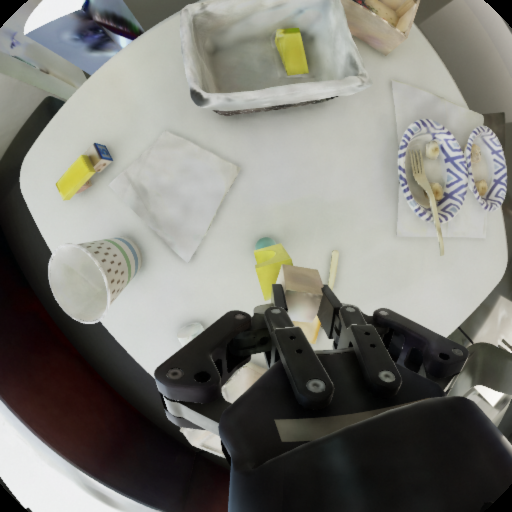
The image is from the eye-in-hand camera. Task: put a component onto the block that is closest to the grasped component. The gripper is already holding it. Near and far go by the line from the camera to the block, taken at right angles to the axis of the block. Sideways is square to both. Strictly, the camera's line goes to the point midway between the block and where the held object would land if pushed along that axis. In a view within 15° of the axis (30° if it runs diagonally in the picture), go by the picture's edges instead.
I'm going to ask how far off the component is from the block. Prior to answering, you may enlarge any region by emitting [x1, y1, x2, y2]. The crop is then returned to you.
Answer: [230, 230, 350, 350]
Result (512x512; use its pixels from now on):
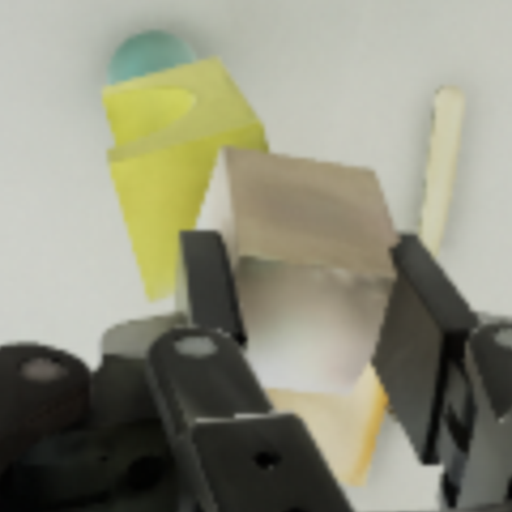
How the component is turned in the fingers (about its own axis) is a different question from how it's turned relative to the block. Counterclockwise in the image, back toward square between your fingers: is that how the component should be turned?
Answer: Yes
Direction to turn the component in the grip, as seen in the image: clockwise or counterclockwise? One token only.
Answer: counterclockwise
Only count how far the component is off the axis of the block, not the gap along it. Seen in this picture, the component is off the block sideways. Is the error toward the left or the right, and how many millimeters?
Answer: Toward the right, 11.9 mm
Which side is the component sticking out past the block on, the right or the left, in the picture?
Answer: right
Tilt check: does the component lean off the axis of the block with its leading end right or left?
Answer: Right
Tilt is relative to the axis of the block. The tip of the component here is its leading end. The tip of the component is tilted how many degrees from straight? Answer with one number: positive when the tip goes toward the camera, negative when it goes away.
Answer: +16.9°
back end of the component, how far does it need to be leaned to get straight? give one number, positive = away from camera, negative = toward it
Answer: -16.9°
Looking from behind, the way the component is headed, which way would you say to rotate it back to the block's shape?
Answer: Counterclockwise.
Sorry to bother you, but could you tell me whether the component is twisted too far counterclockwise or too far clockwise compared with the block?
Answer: Clockwise
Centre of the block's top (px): [204, 215]
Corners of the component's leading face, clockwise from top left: [221, 143], [376, 167], [325, 284], [181, 265]
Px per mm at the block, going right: 5.4
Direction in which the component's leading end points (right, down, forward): [-0.01, -0.55, 0.83]
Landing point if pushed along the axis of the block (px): [268, 203]
